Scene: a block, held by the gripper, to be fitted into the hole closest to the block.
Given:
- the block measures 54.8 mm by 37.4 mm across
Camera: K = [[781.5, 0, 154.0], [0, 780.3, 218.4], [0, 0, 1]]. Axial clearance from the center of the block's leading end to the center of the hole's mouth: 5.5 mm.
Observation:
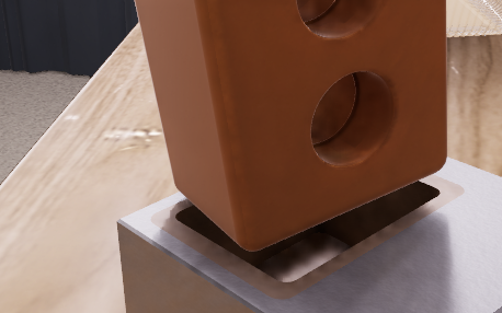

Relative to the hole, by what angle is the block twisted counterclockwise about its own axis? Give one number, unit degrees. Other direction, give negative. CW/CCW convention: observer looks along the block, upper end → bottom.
-14.3
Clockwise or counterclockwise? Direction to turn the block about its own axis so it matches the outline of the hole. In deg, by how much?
counterclockwise, 14.3°
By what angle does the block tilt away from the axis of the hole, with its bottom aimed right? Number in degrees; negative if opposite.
7.8
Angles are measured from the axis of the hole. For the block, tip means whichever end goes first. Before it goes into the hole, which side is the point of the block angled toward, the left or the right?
It's angled toward the right.
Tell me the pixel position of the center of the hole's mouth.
(308, 203)
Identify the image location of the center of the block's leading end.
(306, 183)
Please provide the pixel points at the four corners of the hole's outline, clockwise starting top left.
(170, 216), (325, 142), (445, 191), (286, 285)
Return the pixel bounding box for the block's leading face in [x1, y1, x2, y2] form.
[177, 122, 448, 259]
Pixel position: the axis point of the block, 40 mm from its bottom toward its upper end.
(288, 23)
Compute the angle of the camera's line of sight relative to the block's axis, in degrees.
59.5°
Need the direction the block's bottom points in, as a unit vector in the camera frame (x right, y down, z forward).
[0.20, 0.83, 0.52]
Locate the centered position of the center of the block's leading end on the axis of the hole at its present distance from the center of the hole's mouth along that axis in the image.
(309, 184)
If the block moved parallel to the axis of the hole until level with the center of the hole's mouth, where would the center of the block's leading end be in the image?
(305, 202)
